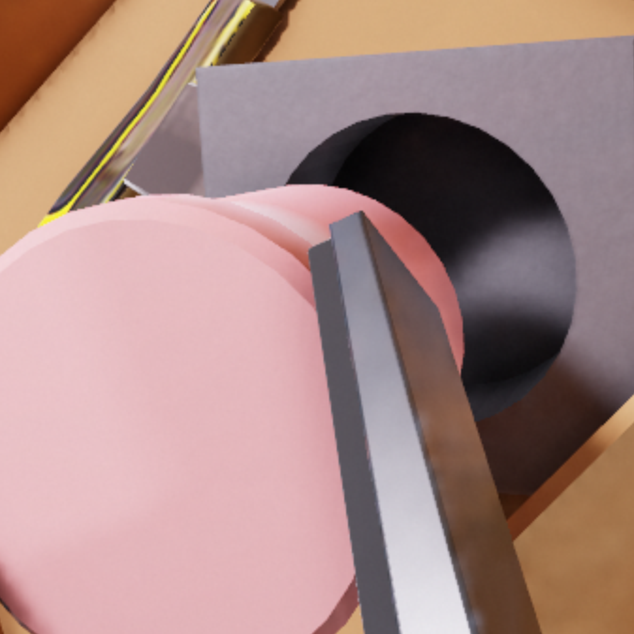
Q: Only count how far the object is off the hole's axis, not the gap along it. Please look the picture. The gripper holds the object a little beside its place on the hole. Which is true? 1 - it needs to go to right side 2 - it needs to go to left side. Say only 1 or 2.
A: 1

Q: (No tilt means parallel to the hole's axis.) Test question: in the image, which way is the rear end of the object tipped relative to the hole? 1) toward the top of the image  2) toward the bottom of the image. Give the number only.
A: 1

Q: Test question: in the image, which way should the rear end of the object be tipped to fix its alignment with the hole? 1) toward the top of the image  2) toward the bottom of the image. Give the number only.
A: 2

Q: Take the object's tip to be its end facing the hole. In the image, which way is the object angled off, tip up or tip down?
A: Tip down

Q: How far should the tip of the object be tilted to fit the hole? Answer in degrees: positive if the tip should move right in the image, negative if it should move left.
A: +6°

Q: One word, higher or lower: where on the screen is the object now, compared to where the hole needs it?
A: lower

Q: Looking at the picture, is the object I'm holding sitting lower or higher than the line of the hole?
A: lower
